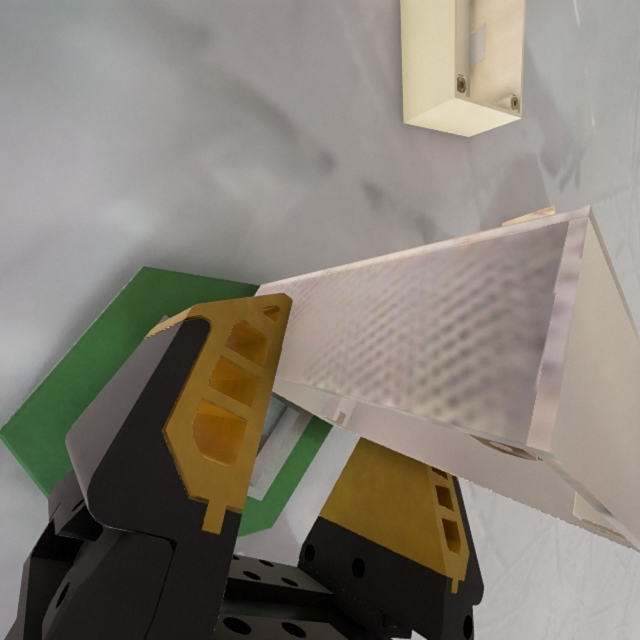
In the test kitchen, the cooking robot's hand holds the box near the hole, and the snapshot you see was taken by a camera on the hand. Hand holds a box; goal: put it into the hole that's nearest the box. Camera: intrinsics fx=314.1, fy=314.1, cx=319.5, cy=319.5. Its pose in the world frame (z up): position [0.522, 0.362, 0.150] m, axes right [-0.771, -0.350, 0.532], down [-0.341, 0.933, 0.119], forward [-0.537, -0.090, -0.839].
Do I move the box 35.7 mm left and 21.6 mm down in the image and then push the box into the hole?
Not yet. Swing the box's tail end 3° left and 6° down in the image, pivoting on its leading end. Twist it 3° clockwise, as seen from its tail end. Then make that move, and guide it straight in.
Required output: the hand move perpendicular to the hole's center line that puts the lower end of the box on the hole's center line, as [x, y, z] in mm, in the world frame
[23.6, 34.4, 0.0]
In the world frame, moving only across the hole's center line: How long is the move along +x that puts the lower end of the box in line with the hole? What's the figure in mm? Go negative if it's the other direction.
23.6
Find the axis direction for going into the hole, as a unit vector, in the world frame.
[0.00, 0.00, -1.00]
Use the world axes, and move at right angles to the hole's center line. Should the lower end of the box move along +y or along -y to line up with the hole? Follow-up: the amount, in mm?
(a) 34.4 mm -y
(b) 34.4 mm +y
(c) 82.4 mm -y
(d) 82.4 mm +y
b
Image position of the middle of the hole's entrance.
[218, 418]
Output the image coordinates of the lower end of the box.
[298, 359]
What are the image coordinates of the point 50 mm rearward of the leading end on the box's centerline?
[378, 377]
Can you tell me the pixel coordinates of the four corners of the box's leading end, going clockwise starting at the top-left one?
[260, 283], [361, 360], [331, 424], [214, 358]
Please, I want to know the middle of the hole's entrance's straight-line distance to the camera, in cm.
14.5 cm
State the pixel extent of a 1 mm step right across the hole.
2.5
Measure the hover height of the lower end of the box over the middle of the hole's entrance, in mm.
5.3 mm
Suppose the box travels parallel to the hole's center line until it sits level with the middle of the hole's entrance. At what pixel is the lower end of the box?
[293, 356]
